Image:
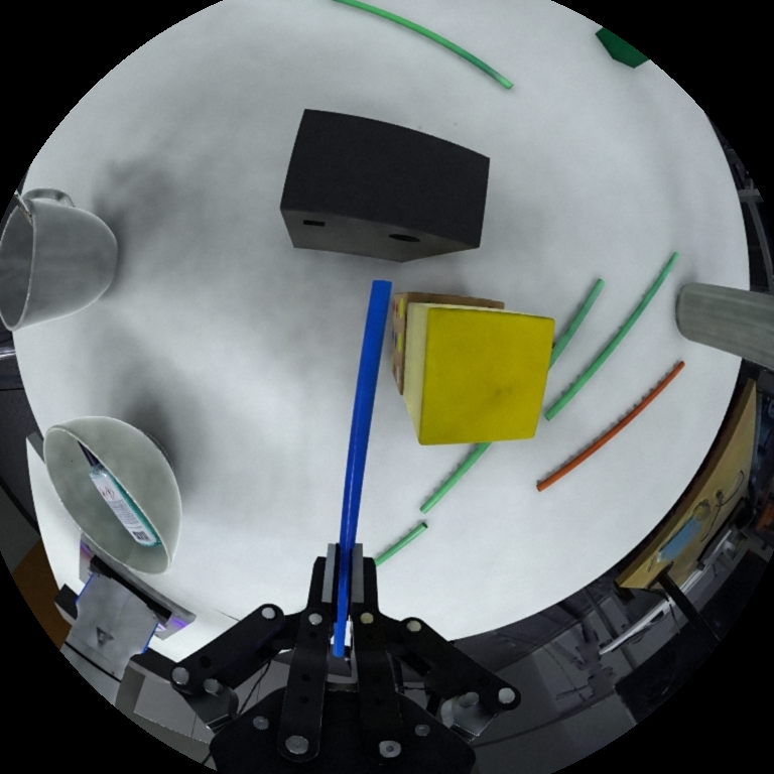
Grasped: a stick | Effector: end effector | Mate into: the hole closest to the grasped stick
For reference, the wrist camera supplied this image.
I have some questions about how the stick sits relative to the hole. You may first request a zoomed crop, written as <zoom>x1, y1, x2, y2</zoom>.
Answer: <zoom>310, 210, 450, 350</zoom>
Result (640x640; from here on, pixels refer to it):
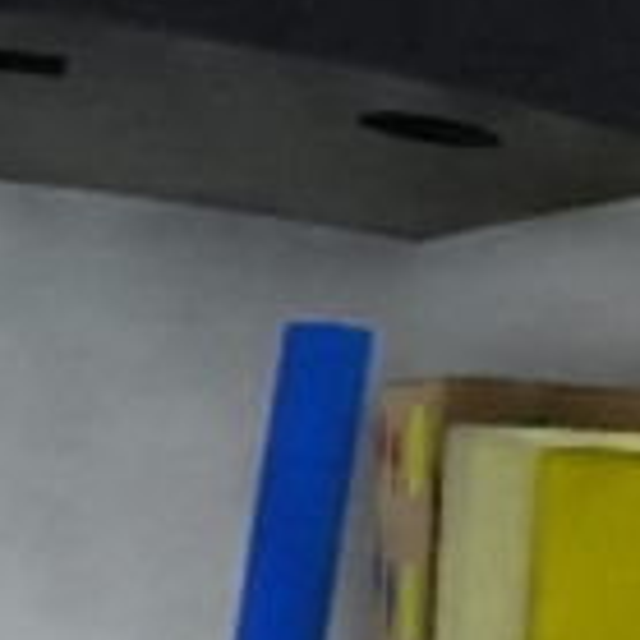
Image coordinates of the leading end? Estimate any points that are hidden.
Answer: (329, 328)
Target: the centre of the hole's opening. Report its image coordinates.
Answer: (430, 130)
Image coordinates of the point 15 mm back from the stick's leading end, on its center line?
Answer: (304, 495)
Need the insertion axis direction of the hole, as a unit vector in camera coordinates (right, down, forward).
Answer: [0.15, -0.94, -0.30]
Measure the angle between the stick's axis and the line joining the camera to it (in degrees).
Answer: 79
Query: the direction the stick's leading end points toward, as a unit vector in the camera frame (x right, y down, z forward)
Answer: [0.14, -0.98, -0.16]
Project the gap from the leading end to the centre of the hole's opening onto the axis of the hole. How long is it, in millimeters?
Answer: 18.5 mm
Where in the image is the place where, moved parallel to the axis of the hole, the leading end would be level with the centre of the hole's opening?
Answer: (360, 126)
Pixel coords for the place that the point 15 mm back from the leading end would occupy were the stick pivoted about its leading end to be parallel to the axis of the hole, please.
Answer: (304, 495)
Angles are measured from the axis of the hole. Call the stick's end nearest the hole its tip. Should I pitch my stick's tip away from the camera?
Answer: No.
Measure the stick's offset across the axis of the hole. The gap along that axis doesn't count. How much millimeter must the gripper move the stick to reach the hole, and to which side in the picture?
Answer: 5.9 mm to the right
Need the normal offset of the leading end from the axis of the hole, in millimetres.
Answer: 6.5
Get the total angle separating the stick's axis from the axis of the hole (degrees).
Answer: 8
